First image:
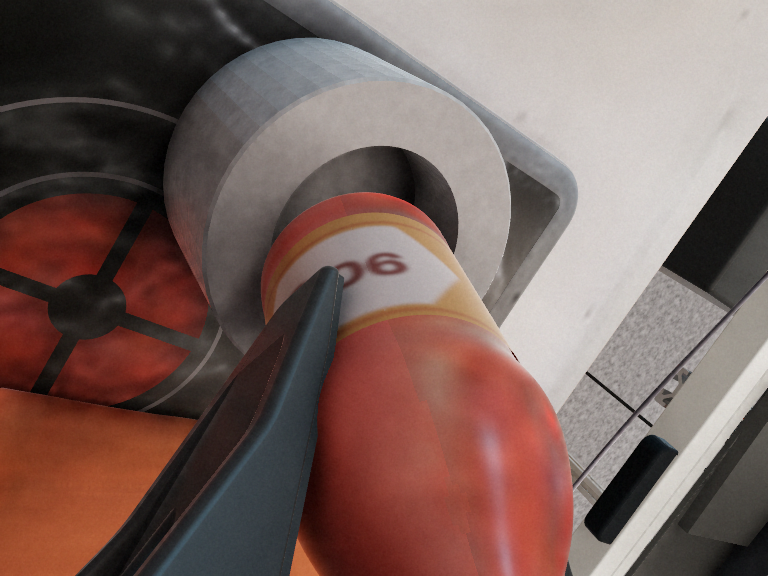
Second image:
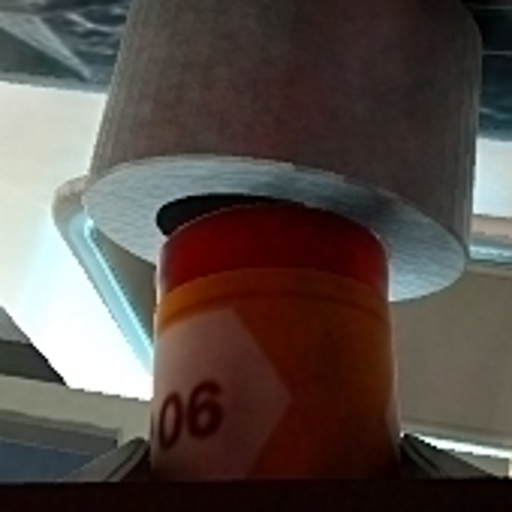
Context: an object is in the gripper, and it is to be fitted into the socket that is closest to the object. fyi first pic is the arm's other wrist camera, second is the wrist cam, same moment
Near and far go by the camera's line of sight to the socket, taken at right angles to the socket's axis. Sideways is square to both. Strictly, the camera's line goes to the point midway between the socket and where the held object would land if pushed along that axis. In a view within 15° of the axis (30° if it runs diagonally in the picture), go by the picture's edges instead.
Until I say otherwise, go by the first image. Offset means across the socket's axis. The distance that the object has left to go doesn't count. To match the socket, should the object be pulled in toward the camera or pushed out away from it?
Pulled in
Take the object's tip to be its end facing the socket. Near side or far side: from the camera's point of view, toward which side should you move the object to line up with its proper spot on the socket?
Near side
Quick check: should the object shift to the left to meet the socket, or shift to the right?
It should shift to the right.
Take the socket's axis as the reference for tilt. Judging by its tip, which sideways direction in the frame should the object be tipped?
Left
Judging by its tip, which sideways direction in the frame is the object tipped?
Right
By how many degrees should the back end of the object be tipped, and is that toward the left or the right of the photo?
10.3°, toward the right.
